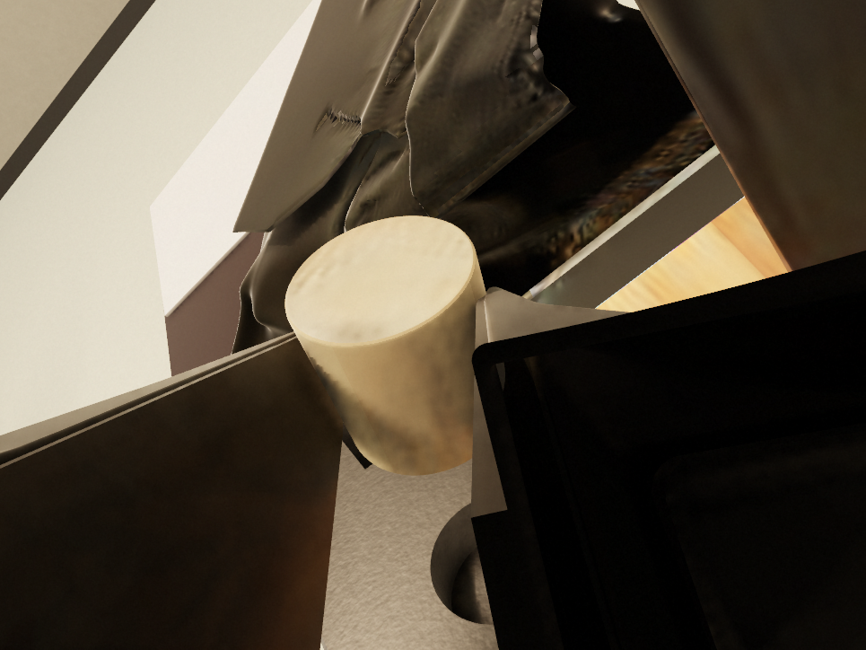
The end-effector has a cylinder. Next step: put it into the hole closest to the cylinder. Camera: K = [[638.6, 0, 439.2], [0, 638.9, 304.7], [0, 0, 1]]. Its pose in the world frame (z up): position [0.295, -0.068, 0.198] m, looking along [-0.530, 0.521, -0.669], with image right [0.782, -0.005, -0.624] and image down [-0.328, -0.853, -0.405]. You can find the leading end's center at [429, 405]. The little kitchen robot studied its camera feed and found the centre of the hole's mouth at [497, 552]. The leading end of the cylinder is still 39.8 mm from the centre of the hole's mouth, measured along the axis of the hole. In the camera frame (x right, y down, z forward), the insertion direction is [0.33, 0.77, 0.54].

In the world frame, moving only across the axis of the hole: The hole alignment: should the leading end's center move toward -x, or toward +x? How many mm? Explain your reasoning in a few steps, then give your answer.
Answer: Move to the right ≈ -0.6 mm, along [0.80, 0.41, -0.44]
Move away from the viewer ≈ -2.8 mm, along [-0.53, 0.83, -0.18]
x: -0.6 × 0.8 + -2.8 × -0.53 = 1.0 mm
Answer: 1.0 mm +x
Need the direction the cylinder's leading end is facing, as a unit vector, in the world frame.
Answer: [-0.40, -0.29, -0.87]
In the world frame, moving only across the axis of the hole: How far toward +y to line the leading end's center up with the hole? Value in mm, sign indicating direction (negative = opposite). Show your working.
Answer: Move to the right ≈ -0.6 mm, along [0.80, 0.41, -0.44]
Move away from the viewer ≈ -2.8 mm, along [-0.53, 0.83, -0.18]
y: -0.6 × 0.41 + -2.8 × 0.83 = -2.6 mm
Answer: -2.6
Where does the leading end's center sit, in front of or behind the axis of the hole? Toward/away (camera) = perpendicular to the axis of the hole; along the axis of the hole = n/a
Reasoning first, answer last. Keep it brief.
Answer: Leading end at [429, 405], hole at [497, 552]
Gap along the axis ≈ 39.8 mm
Pushed straight in, it lands at [495, 540]
Its miss has a component of 12.0 px away from the viewer
Scale that way ≈ 4.28 px/mm
Offset = 12.0 / 4.28 = 2.8 mm
Answer: behind
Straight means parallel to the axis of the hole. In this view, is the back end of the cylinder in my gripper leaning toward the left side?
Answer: No
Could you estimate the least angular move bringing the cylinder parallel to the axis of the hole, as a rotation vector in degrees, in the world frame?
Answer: [-4, -6, 4]
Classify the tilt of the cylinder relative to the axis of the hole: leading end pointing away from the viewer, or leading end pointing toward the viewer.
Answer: away
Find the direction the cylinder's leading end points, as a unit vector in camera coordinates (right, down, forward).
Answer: [0.24, 0.73, 0.64]
